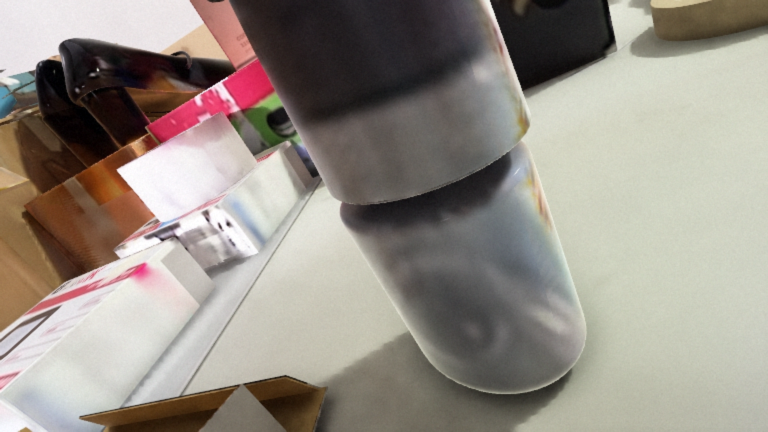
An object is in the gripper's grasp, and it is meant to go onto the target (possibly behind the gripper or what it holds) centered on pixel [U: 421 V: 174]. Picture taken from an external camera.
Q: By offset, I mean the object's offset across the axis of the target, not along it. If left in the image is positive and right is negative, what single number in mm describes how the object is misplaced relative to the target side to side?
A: -2 mm
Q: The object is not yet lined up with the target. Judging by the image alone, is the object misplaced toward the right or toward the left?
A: Toward the right
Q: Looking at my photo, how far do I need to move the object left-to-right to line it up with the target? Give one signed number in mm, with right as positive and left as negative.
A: -2 mm
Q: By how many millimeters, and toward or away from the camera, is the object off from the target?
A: 1 mm toward the camera.
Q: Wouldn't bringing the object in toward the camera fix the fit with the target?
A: No
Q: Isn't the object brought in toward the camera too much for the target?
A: Yes
